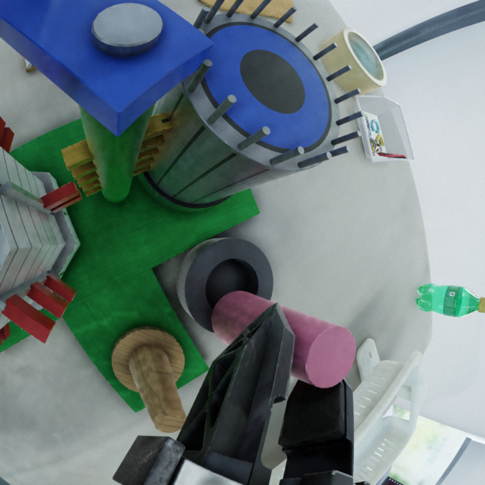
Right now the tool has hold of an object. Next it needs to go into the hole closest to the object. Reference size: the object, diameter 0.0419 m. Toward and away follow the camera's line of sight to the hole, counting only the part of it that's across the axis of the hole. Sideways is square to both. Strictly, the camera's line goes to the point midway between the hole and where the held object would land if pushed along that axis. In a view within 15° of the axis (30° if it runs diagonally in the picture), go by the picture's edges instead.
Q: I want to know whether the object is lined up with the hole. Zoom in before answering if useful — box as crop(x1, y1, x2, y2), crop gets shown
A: crop(160, 240, 390, 470)
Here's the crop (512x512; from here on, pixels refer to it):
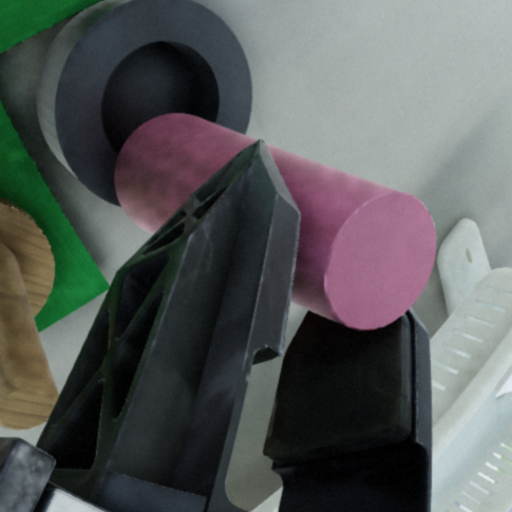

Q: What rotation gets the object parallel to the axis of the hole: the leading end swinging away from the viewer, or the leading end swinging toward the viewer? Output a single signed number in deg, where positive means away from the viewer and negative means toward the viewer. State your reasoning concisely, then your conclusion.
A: Leading end at x=176, y=175
50 mm back along its center line: x=242, y=205
If it were straight, that would be at x=268, y=228
The difference has a component of 30.5 px toward the viewer
At about 2.93 px/mm, that's 30.5 / 2.93 = 10.4 mm
Its tail end leans asin(10.4 / 50) = 12° that way, so its leading end points away from the viewer
So: -12

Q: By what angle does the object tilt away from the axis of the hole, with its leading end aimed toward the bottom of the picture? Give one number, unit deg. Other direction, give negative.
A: 3
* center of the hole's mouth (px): x=163, y=106
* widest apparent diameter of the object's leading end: 125 px
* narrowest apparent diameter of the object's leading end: 118 px
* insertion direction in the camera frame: [-0.48, -0.01, 0.88]
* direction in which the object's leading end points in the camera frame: [-0.34, 0.14, 0.93]
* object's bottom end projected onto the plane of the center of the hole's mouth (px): x=161, y=167
